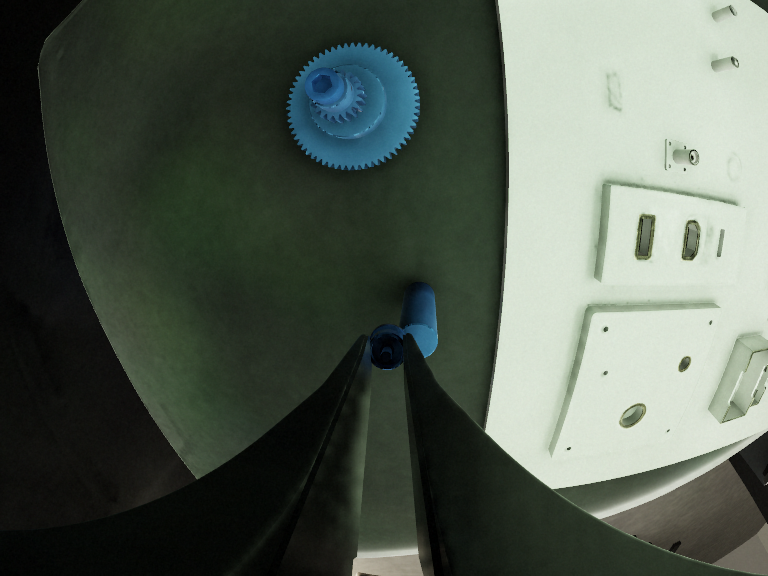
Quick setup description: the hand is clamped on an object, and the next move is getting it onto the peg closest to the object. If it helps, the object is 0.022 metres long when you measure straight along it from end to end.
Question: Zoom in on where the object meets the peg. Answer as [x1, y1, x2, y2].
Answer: [330, 250, 490, 410]
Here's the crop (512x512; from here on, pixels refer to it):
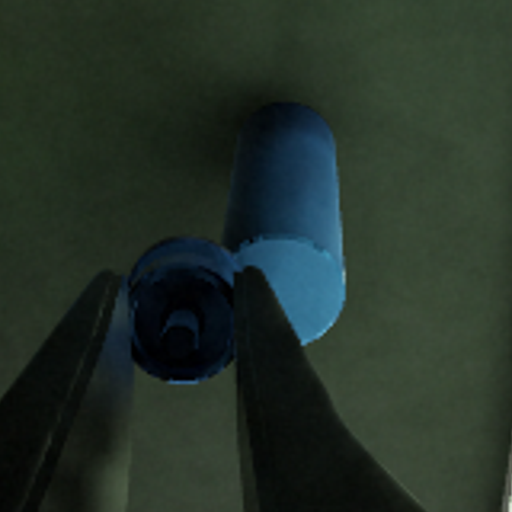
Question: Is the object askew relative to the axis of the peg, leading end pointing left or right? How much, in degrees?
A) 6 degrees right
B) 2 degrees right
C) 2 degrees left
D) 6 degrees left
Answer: C
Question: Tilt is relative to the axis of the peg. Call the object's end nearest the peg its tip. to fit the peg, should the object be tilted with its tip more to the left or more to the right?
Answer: right
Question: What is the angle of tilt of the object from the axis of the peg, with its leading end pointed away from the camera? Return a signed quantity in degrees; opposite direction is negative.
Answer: 16
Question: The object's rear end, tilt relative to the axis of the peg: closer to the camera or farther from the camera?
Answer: Closer
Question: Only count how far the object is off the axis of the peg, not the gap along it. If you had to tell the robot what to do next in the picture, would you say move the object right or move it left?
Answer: I'd say move it right.
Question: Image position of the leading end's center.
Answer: (187, 293)
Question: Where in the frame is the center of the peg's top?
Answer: (279, 294)
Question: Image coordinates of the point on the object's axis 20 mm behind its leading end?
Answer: (180, 337)
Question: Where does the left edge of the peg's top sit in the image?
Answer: (213, 286)
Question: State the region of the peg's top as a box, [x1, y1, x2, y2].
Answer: [213, 235, 345, 350]
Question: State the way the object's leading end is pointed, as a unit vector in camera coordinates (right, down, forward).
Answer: [0.05, -0.07, 1.00]
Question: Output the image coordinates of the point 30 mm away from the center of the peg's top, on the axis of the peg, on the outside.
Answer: (271, 442)
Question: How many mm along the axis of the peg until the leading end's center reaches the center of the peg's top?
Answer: 3.2 mm
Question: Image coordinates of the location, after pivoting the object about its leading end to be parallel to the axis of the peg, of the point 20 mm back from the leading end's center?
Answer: (168, 387)
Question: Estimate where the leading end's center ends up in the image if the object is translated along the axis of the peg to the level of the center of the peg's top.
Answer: (189, 280)
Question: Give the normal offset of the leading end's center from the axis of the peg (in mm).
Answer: 10.9 mm
